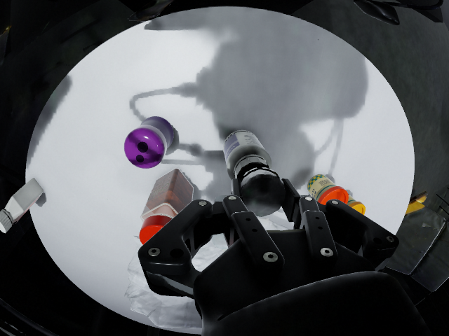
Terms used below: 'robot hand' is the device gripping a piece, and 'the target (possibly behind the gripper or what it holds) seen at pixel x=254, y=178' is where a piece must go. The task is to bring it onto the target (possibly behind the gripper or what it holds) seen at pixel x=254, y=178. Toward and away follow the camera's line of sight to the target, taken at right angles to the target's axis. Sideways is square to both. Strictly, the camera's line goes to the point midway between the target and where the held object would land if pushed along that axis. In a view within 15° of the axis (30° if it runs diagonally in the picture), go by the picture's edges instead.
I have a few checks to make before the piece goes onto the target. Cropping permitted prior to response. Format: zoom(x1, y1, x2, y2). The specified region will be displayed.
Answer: zoom(200, 120, 300, 220)
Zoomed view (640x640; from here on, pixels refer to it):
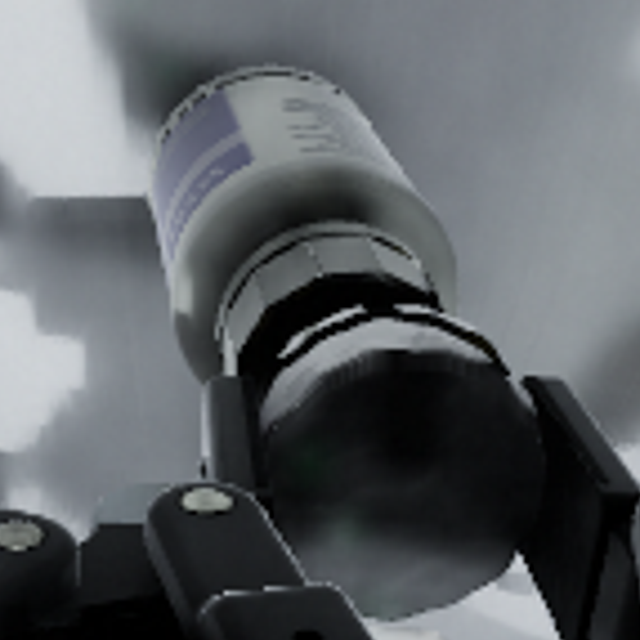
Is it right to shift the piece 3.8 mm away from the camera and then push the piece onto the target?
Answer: No. That move goes the wrong way. Swing the piece's tail end 11° away from the camera, pivoting on its leading end. Shift the piece 3.8 mm towards the camera. Then guide it straight on.
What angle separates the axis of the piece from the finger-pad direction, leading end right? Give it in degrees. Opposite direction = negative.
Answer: -1
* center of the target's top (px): [349, 376]
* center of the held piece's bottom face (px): [383, 443]
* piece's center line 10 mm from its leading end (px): [396, 474]
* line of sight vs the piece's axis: 25°
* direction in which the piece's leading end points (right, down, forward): [0.00, -0.29, 0.96]
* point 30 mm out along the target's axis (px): [399, 497]
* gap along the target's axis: 13.1 mm
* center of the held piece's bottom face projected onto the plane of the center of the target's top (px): [362, 394]
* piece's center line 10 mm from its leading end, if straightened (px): [401, 485]
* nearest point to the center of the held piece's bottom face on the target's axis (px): [369, 425]
